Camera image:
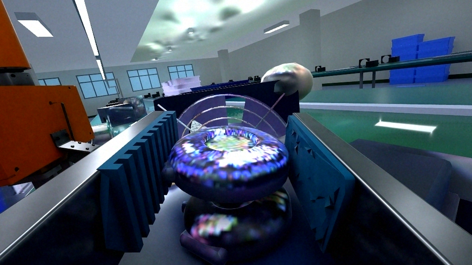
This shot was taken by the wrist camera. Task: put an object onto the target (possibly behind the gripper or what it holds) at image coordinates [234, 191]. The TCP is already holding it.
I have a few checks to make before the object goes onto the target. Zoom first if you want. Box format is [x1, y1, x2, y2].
[170, 105, 330, 265]
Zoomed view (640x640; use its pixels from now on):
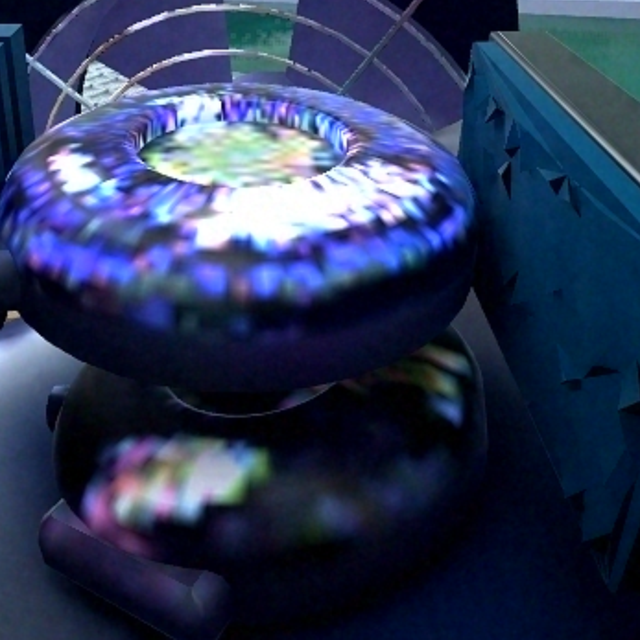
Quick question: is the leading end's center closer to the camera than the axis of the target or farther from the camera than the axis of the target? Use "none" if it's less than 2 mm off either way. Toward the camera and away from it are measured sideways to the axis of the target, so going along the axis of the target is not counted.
none
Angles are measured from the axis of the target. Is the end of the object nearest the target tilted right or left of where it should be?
left
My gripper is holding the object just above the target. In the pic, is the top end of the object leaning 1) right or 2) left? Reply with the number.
1
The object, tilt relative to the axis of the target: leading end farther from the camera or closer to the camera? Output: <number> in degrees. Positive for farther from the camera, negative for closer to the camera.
6
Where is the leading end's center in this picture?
(239,246)
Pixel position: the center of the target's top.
(258,345)
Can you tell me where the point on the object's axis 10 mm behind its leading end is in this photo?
(241,155)
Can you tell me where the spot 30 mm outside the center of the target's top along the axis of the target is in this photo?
(208,70)
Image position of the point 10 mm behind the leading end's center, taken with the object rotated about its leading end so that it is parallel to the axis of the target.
(223,153)
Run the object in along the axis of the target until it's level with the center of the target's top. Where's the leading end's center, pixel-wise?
(258,348)
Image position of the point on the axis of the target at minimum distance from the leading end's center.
(239,244)
